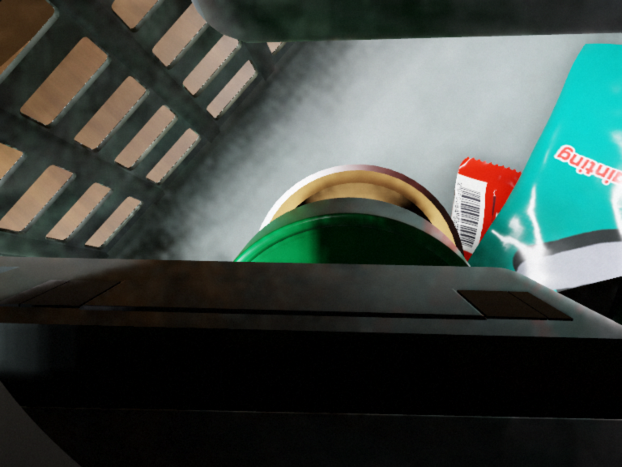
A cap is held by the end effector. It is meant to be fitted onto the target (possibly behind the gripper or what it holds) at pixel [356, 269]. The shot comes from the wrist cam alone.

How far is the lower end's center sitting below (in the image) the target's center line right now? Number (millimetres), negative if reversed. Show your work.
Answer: Lower end at (349, 327), target at (356, 269)
Gap along the axis ≈ 9.6 mm
Pushed straight on, it lands at (349, 324)
Its miss has a component of 54.7 px down in the image
Scale that way ≈ 3.66 px/mm
Offset = 54.7 / 3.66 = 14.9 mm
Answer: +14.9
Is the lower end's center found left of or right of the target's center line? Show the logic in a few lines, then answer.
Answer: Lower end at (349, 327), target at (356, 269)
Gap along the axis ≈ 9.6 mm
Pushed straight on, it lands at (349, 324)
Its miss has a component of 7.5 px left
Scale that way ≈ 3.65 px/mm
Offset = 7.5 / 3.65 = 2.1 mm
Answer: Left
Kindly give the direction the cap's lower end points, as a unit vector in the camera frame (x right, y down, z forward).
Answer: [0.09, -0.21, 0.97]
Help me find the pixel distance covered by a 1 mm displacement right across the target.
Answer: 3.6
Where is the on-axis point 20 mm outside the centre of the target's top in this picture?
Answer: (356, 268)
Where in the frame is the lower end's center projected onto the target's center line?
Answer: (356, 269)
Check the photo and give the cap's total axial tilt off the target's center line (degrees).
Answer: 17 degrees
